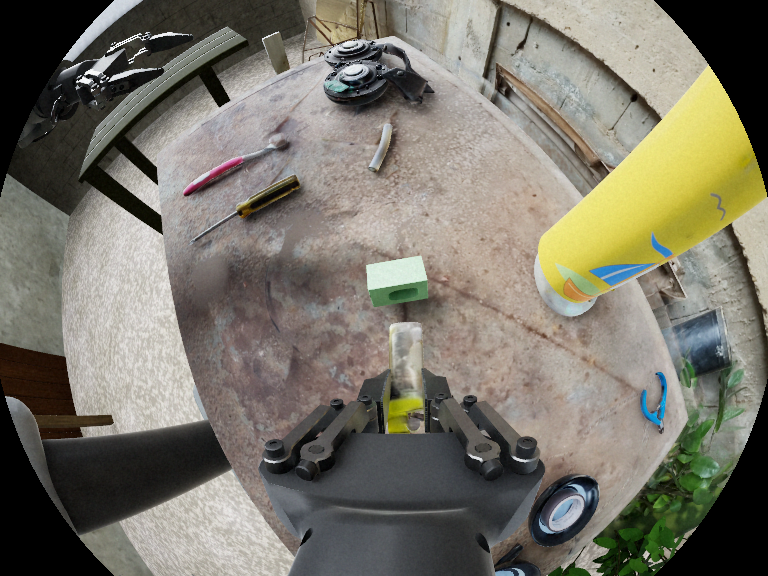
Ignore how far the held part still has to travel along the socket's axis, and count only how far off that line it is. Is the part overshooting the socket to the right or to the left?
left
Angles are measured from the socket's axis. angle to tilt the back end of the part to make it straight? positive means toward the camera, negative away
-5°
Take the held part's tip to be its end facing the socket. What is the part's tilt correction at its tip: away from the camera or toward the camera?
The tip needs 5° toward the camera.
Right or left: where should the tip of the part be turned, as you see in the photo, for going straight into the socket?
left
